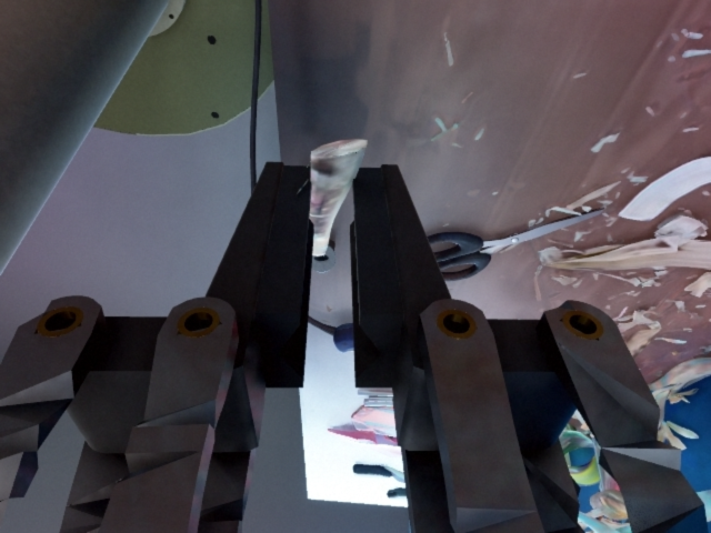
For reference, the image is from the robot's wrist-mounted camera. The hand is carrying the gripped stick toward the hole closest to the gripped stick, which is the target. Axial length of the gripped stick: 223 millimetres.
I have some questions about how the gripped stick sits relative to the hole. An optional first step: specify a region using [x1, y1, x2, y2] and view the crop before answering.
[250, 210, 370, 330]
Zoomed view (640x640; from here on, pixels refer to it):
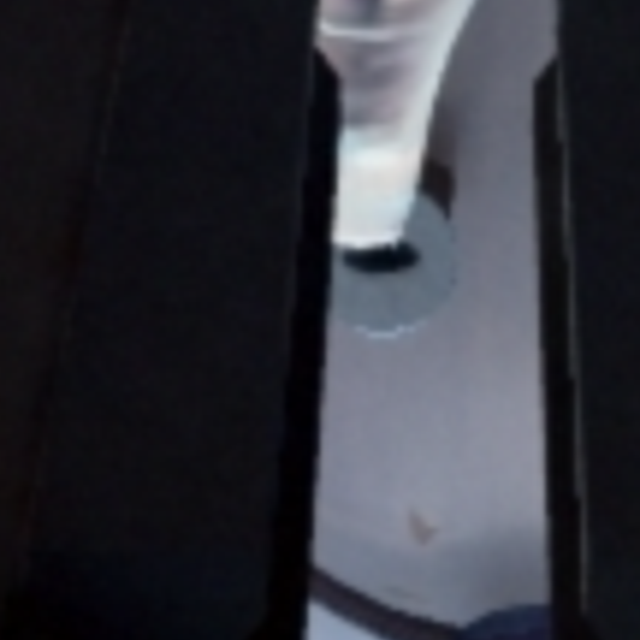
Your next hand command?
Tilt the gripped stick's back end 4 deg toward the bottom of the picture, pivoting on its leading end. Shift the gripped stick 0.0021 m to the right and 0.0028 m toward the bottom of the picture. Then push it straight in.
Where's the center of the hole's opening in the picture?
(381, 256)
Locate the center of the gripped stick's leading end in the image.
(365, 232)
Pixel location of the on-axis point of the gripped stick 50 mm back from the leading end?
(375, 189)
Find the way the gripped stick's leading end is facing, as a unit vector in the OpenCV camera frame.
[-0.10, 0.06, 0.99]
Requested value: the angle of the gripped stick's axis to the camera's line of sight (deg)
5 deg
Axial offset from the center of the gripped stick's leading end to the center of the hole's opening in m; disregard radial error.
Unclear from nearly end-on: roughly 0.0000 to 0.0280 m. A side view would settle it.
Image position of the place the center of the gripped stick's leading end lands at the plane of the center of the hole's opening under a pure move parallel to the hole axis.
(365, 236)
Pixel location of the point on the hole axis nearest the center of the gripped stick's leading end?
(382, 254)
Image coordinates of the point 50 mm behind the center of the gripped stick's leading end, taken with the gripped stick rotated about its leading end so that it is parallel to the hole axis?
(368, 219)
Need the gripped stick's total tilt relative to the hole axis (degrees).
4 deg
